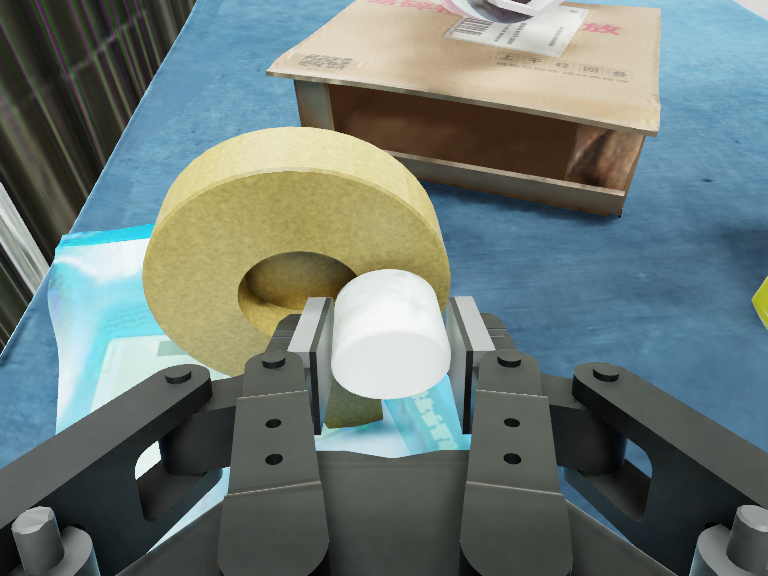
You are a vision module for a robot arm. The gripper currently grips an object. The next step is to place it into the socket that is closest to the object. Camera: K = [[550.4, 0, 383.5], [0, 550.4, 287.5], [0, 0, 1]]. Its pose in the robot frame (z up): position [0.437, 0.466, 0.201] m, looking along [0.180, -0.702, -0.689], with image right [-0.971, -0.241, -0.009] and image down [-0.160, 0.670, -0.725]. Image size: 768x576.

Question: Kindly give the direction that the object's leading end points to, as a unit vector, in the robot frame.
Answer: [0.31, -0.95, 0.04]
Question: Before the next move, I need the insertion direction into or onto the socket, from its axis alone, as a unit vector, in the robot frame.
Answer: [0.32, -0.95, 0.00]
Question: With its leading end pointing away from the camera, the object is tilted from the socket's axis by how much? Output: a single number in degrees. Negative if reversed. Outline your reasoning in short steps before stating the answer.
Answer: Leading end at x=385, y=304
20 mm back along its center line: x=391, y=357
If it were straight, that would be at x=392, y=355
The difference has a component of 1.9 px farther from the camera
At about 2.3 px/mm, that's 1.9 / 2.3 = 0.8 mm
Its rear end leans asin(0.8 / 20) = 2° that way, so its leading end points closer to the camera
Answer: -2
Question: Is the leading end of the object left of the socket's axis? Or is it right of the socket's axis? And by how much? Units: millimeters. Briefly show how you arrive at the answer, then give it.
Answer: Leading end at x=385, y=304, socket at x=301, y=299
Gap along the axis ≈ 3.2 mm
Pushed straight in, it lands at x=384, y=297
Its miss has a component of 83.0 px right
Scale that way ≈ 3.27 px/mm
Offset = 83.0 / 3.27 = 25.4 mm
Answer: right, 25.4 mm
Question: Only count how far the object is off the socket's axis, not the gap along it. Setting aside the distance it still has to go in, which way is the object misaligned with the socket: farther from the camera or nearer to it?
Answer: Farther
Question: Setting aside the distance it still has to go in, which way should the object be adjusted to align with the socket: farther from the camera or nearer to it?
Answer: Nearer
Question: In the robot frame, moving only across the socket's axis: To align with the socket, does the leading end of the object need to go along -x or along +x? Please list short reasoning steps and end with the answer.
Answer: Move right ≈ -25.4 mm, along [-0.95, -0.32, -0.03]
Move farther from the camera ≈ -0.7 mm, along [0.02, 0.01, -1.00]
x: -25.4 × -0.95 + -0.7 × 0.02 = 24.1 mm
Answer: +x
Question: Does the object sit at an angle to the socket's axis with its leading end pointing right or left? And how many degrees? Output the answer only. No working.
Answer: right, 1 degree
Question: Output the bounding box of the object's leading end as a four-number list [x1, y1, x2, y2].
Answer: [334, 267, 436, 336]
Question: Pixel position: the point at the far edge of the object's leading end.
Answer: x=384, y=336
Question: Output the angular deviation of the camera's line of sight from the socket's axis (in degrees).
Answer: 45 degrees
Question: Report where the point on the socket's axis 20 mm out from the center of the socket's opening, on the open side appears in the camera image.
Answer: x=300, y=350
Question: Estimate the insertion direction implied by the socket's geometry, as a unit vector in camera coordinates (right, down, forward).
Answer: [-0.09, -0.69, 0.72]
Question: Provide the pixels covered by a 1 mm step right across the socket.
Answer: 3.3
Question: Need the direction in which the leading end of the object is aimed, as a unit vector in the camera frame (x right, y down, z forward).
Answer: [-0.07, -0.72, 0.69]
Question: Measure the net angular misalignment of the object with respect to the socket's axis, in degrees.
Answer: 2 degrees
